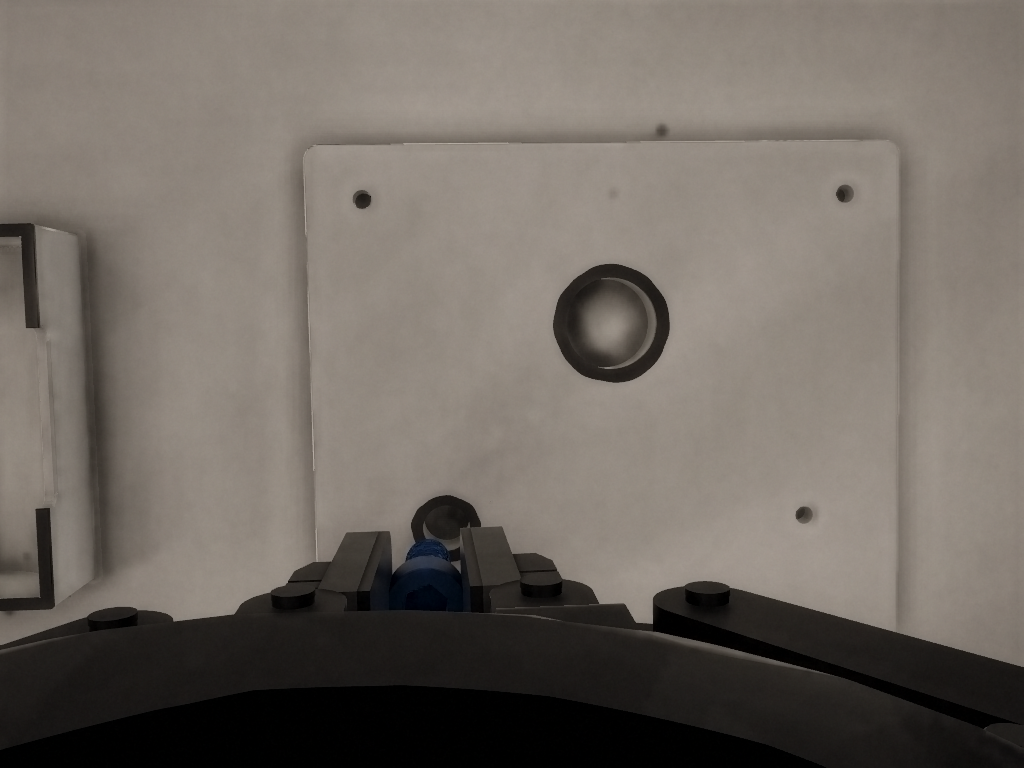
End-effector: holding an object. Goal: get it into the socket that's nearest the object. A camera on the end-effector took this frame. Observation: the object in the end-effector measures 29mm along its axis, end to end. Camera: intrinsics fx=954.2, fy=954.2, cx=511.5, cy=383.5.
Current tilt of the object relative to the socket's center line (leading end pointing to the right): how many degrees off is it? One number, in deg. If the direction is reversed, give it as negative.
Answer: -1
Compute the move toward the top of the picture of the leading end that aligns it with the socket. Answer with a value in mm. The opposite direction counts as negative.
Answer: 4.8
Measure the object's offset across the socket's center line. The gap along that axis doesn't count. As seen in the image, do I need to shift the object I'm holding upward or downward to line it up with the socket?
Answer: upward
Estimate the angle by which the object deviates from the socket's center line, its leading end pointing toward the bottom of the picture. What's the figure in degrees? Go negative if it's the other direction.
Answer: -1
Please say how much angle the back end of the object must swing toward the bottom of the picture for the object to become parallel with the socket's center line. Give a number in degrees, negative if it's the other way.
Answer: -1
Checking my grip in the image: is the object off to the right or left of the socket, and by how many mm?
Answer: Left, 3.3 mm
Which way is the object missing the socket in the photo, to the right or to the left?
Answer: It's missing it to the left.
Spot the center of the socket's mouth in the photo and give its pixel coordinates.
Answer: (446, 528)
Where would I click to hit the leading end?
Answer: (428, 560)
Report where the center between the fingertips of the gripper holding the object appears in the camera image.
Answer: (426, 604)
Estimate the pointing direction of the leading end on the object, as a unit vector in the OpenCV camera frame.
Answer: [-0.08, -0.07, 0.99]
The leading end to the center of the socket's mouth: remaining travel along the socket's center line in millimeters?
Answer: Can't tell exactly from nearly end-on: roughly 0 to 13 mm. A side view would help.
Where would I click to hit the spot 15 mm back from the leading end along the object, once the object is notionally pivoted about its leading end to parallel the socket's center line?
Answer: (426, 583)
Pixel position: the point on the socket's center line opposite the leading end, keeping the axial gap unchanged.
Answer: (446, 534)
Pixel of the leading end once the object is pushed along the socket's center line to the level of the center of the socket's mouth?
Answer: (429, 554)
